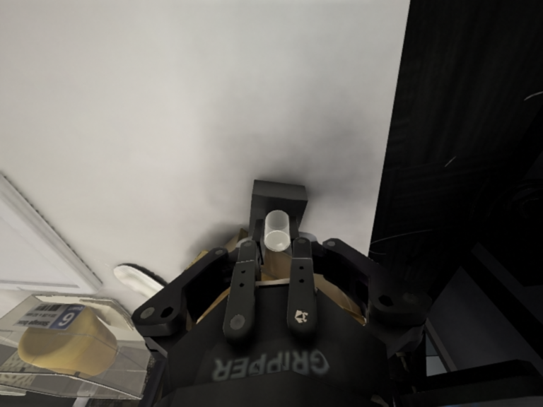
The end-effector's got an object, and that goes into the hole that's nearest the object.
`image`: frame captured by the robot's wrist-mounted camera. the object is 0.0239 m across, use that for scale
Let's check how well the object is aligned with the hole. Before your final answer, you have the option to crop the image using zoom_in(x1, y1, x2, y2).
zoom_in(230, 190, 330, 290)
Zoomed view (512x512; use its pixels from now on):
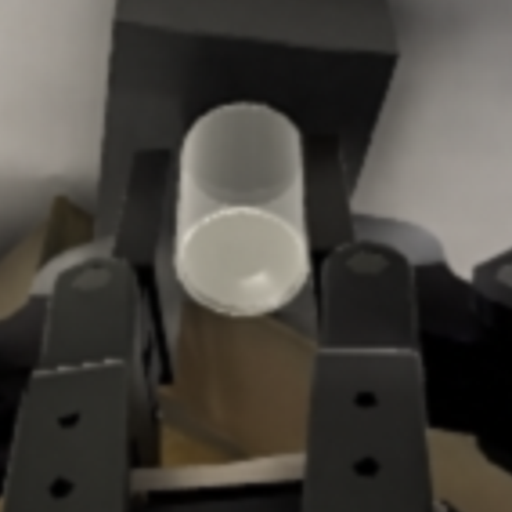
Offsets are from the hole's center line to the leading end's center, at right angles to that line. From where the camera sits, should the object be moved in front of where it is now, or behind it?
behind
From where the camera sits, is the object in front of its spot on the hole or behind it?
in front
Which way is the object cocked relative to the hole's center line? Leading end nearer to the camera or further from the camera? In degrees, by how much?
Further, 14 degrees
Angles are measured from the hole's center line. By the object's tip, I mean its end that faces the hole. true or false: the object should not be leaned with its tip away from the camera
true
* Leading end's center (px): x=243, y=158
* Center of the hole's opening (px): x=244, y=148
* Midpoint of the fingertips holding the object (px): x=243, y=193
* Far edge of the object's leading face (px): x=244, y=210
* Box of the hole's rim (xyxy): [182, 100, 306, 191]
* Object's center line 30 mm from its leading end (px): x=242, y=252
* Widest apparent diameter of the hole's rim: 125 px
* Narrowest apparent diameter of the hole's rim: 90 px
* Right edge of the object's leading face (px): x=305, y=158
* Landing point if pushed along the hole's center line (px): x=243, y=141
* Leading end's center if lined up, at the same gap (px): x=244, y=165
